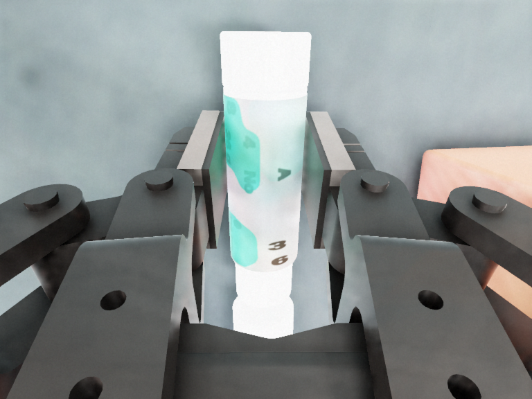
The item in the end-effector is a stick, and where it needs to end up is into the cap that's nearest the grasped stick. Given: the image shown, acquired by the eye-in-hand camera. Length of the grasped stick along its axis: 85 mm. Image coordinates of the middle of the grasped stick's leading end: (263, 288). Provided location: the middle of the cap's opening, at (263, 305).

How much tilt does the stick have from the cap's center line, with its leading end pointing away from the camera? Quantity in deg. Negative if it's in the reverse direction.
7
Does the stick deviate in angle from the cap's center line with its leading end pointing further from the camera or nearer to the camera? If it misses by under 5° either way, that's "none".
Further
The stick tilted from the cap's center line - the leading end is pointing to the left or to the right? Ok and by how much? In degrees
Left, 1°
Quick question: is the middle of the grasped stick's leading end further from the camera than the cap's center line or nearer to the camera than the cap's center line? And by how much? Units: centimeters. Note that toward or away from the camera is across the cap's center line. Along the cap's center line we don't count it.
Nearer, 0.22 cm
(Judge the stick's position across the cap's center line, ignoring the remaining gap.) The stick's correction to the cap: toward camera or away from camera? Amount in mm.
Away from camera, 2.2 mm.
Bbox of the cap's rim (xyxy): [236, 289, 289, 323]
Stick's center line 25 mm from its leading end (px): (264, 230)
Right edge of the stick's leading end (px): (290, 287)
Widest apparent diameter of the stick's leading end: 55 px
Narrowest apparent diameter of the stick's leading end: 37 px
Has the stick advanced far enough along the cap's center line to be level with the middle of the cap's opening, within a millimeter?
No
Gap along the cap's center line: 0.92 cm
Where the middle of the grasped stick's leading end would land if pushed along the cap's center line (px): (264, 308)
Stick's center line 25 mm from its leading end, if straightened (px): (262, 226)
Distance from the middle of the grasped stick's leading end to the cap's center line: 0.23 cm
